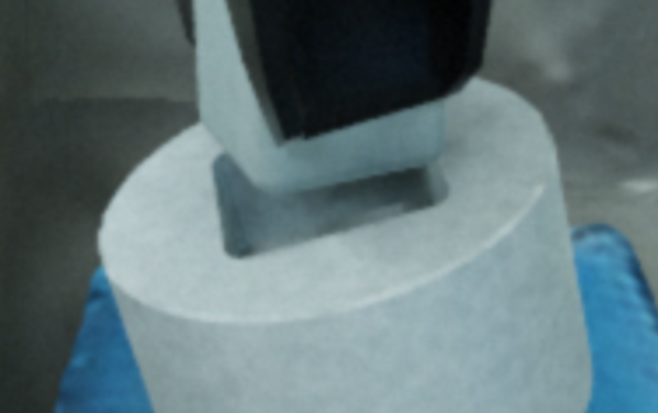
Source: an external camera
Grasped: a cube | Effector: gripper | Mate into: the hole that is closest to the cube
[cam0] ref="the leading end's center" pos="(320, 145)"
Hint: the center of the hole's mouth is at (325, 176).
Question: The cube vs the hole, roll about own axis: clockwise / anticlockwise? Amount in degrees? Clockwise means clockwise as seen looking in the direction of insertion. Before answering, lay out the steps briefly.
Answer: Across its leading end, its midline runs from (227, 162) to (407, 128)
Matched to the hole, that would run from (222, 152) to (415, 138)
So it's rolled about 15° anticlockwise
So: 15 degrees anticlockwise
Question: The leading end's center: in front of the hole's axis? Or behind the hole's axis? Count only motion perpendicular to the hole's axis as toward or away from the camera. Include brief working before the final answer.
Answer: Leading end at (320, 145), hole at (325, 176)
Gap along the axis ≈ 2.6 mm
Pushed straight in, it lands at (325, 162)
Its miss has a component of 13.7 px away from the viewer
Scale that way ≈ 3.85 px/mm
Offset = 13.7 / 3.85 = 3.6 mm
So: behind
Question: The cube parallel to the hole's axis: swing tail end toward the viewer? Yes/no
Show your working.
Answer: If it were straight, the cube would be seen about 62° from end-on
It's seen about 65° from end-on
Its tail end leans 65 - 62 = 3° away from the viewer, so its leading end points toward the viewer
So: yes
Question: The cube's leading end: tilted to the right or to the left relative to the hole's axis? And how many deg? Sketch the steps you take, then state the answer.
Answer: Leading end at (320, 145)
10 mm back along its center line: (319, 71)
If it were straight, that would be at (302, 75)
The difference has a component of 17.3 px to the right
At about 8.17 px/mm, that's 17.3 / 8.17 = 2.1 mm
Its tail end leans asin(2.1 / 10) = 12° that way, so its leading end points to the left
So: 12 degrees left
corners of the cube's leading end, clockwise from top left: (196, 125), (369, 95), (450, 165), (262, 204)
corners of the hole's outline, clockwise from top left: (209, 155), (410, 102), (455, 200), (226, 263)
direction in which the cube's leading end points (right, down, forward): [-0.03, 0.92, 0.38]
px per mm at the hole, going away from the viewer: 3.9
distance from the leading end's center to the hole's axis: 3.6 mm
